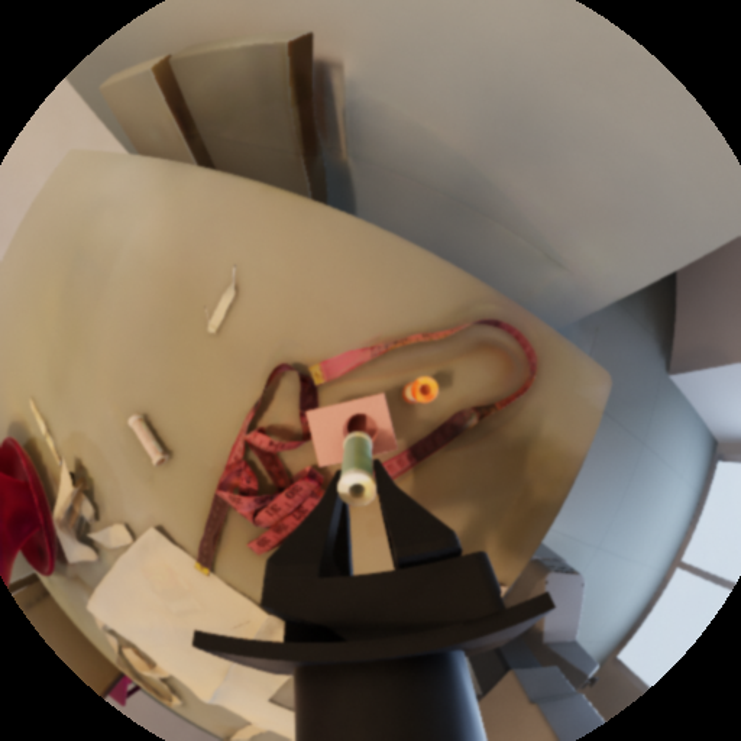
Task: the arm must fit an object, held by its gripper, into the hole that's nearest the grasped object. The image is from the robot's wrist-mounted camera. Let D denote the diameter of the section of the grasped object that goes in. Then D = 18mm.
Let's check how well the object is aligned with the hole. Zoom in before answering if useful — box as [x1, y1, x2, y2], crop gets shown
[280, 370, 430, 520]
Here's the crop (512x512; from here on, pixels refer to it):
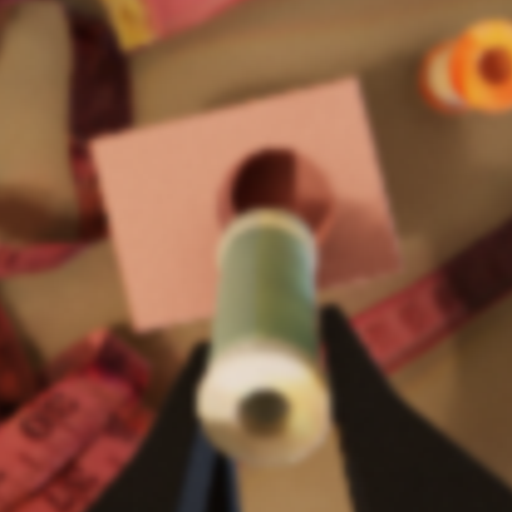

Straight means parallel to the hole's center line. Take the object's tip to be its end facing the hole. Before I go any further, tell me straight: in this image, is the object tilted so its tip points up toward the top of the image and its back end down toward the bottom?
Yes

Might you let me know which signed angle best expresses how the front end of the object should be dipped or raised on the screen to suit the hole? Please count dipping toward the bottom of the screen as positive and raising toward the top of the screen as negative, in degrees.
+15°

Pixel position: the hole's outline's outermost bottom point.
(275, 266)

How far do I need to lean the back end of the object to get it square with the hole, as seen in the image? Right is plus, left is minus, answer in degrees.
-2°

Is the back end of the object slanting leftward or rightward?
It slants rightward.

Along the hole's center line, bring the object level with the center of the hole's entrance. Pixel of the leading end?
(270, 244)

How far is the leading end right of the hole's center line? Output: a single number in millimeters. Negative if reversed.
-1

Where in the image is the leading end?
(267, 252)

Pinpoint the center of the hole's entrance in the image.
(275, 206)

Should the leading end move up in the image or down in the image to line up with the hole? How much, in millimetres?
Up, 7 mm

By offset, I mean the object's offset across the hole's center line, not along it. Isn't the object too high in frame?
No

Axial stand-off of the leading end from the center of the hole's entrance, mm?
Can't tell exactly when looking along the axis: roughly 0 to 16 mm. A look from the side would settle it.

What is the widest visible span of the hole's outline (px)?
118 px

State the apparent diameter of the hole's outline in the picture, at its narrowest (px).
117 px

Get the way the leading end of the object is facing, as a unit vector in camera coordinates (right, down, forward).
[-0.03, -0.14, 0.99]

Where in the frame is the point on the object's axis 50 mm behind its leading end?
(265, 389)
